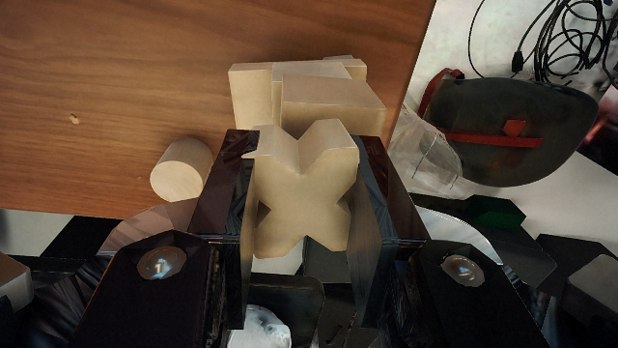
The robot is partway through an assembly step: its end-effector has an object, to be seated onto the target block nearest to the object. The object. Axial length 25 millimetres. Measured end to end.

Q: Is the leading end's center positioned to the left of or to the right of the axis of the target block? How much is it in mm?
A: 9 mm left

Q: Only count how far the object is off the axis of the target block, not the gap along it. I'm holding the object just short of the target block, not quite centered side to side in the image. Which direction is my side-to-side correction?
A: Rightward.

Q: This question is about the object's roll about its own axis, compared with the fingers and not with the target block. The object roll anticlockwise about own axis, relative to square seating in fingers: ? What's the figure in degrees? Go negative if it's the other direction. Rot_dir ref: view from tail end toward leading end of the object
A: 9

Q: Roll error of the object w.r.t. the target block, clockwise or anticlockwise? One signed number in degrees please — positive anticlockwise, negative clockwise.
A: 9

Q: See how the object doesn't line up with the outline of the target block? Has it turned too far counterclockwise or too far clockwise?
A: counterclockwise

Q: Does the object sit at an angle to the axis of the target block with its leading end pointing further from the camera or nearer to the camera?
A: Further

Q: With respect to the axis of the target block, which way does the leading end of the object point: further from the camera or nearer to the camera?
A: Further

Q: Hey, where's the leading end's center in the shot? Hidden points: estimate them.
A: (299, 164)

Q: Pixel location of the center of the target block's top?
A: (329, 152)

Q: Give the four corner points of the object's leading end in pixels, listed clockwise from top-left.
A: (250, 125), (340, 117), (343, 198), (262, 206)

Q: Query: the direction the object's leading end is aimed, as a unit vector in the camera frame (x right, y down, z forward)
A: [-0.06, -0.38, 0.92]

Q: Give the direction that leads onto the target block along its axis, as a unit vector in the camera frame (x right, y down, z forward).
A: [-0.07, -0.52, 0.85]

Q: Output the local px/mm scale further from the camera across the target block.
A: 3.0

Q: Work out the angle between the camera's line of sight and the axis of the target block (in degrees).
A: 29

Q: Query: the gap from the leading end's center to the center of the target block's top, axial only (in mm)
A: 5

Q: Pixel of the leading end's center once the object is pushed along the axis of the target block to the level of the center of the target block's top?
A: (298, 154)
